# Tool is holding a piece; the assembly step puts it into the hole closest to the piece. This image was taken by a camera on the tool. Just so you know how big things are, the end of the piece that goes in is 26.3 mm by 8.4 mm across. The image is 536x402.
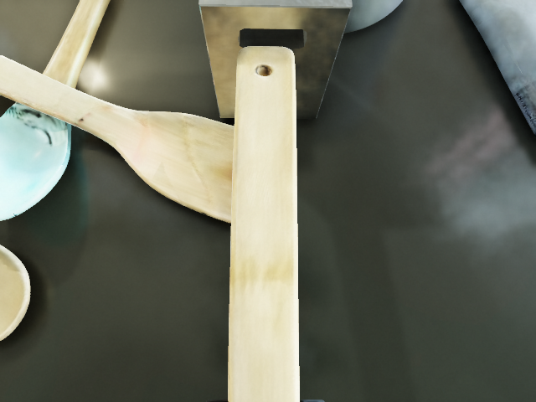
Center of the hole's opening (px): [272, 39]
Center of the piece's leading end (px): [265, 50]
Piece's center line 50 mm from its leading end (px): [265, 139]
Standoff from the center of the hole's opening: 2.2 mm
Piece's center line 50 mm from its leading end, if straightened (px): [266, 151]
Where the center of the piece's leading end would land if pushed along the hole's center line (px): [265, 46]

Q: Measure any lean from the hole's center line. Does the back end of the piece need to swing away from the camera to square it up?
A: Yes

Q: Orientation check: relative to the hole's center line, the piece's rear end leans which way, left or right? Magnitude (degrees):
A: Left, 0.5°

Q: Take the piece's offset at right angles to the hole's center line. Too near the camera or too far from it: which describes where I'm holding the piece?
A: Too far from it.

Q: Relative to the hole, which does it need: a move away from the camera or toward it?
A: toward
